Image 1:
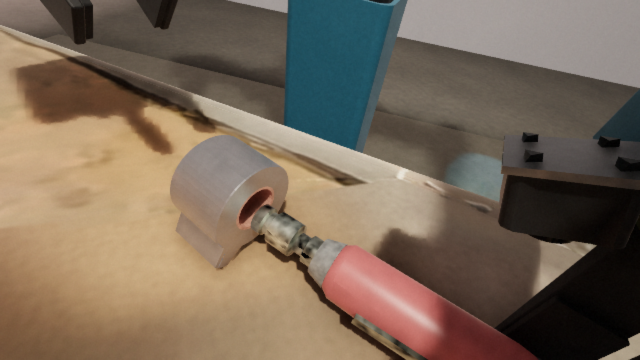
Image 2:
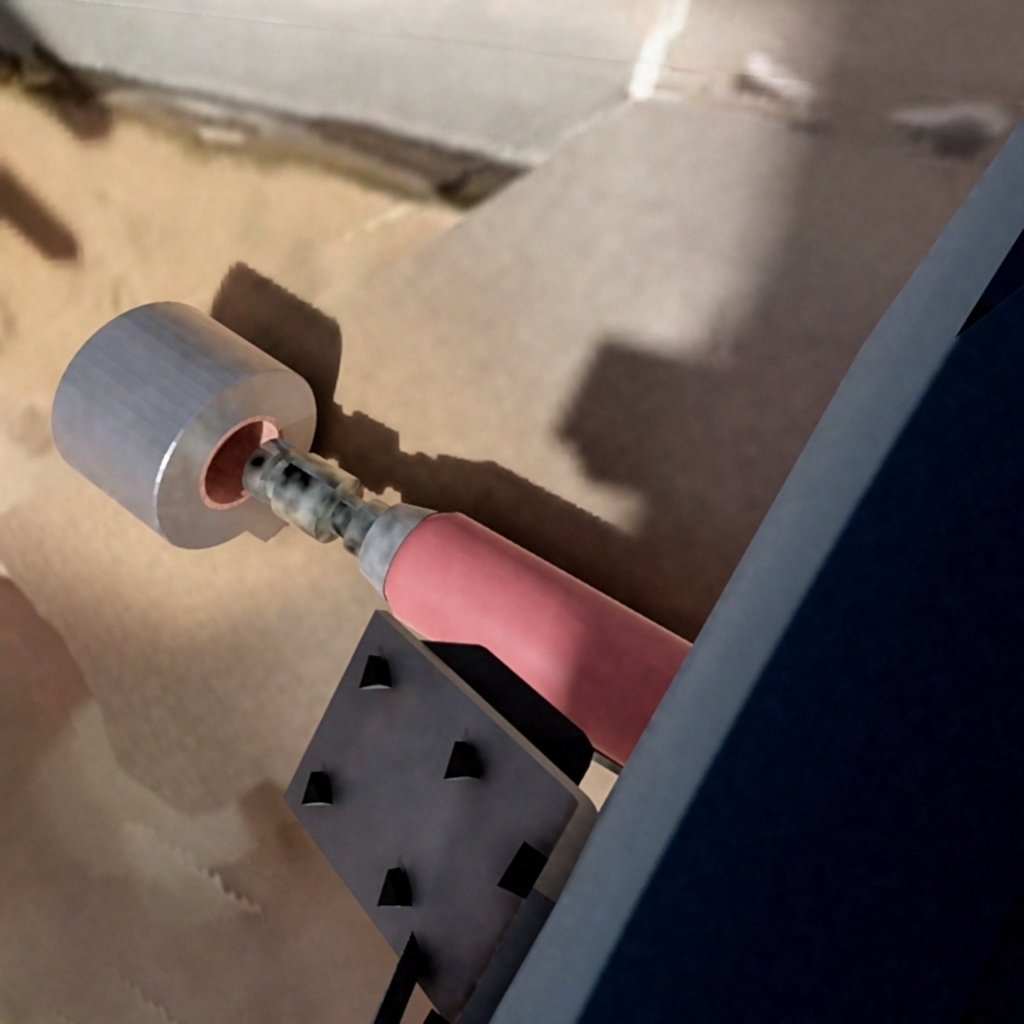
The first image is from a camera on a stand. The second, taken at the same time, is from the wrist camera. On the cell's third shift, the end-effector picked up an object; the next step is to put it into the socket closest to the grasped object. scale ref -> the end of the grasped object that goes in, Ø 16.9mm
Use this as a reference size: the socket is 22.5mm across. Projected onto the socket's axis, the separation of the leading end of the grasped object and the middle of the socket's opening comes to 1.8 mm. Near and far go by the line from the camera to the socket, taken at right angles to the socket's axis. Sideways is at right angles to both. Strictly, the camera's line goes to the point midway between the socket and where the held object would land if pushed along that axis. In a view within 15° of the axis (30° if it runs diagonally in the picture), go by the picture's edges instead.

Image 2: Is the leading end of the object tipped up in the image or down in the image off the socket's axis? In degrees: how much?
down, 3.3°
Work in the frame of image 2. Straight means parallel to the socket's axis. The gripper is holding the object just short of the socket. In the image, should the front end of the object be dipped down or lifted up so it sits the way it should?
up
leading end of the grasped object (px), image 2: (262, 464)
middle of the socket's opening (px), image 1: (256, 208)
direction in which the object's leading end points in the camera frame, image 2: [-0.83, -0.47, 0.30]
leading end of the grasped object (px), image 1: (259, 215)
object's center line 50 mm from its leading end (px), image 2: (430, 566)
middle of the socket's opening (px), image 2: (243, 463)
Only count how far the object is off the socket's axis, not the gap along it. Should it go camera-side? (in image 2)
Yes.
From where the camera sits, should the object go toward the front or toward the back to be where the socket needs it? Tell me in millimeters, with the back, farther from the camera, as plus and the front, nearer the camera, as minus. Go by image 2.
-4.1 mm
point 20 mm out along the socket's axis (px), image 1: (285, 230)
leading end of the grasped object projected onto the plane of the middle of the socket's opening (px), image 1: (257, 214)
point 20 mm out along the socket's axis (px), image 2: (306, 507)
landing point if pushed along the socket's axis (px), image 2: (257, 460)
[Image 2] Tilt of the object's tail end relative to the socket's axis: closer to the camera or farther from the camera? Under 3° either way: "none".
none
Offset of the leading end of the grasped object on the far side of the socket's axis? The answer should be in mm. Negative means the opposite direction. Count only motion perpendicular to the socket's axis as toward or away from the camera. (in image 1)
4.3
